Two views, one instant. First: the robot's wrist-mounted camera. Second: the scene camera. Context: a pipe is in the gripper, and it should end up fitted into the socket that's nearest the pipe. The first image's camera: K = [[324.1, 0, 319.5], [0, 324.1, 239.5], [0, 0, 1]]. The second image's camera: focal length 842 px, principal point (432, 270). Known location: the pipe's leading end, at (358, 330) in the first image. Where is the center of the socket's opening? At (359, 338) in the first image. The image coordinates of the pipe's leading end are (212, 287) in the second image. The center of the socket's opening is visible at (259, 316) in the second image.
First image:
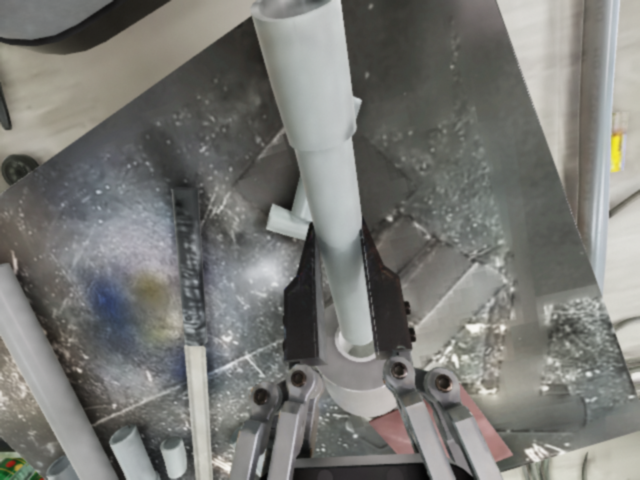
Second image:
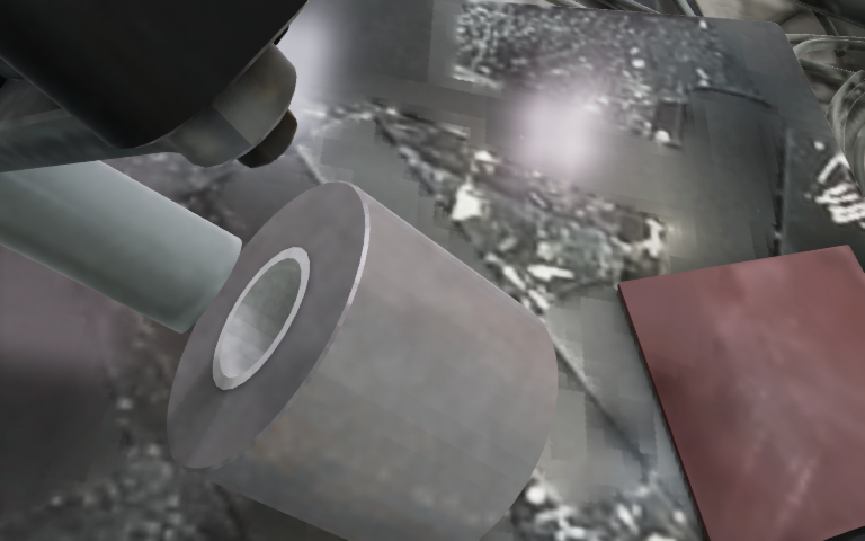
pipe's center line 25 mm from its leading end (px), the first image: (353, 307)
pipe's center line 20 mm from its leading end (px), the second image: (117, 237)
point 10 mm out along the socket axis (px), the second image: (218, 292)
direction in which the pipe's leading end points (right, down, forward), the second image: [0.76, 0.46, 0.45]
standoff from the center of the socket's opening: 11.7 mm
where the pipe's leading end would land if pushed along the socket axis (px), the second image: (261, 314)
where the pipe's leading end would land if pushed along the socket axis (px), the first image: (359, 339)
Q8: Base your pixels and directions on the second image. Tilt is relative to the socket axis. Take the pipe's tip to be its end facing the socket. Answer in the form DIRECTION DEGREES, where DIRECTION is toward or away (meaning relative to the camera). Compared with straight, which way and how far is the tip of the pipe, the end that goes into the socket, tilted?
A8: toward 4.0
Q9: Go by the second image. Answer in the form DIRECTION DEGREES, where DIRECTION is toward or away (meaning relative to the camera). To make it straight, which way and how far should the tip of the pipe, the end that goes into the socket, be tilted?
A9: away 4.0
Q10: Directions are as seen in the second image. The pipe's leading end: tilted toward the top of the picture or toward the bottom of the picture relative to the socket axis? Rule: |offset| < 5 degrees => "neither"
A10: neither
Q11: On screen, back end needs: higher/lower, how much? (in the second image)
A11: Higher, 2.4°
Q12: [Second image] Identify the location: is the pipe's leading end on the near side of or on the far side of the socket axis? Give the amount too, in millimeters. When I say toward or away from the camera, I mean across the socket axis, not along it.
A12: 0.7 mm to the near side
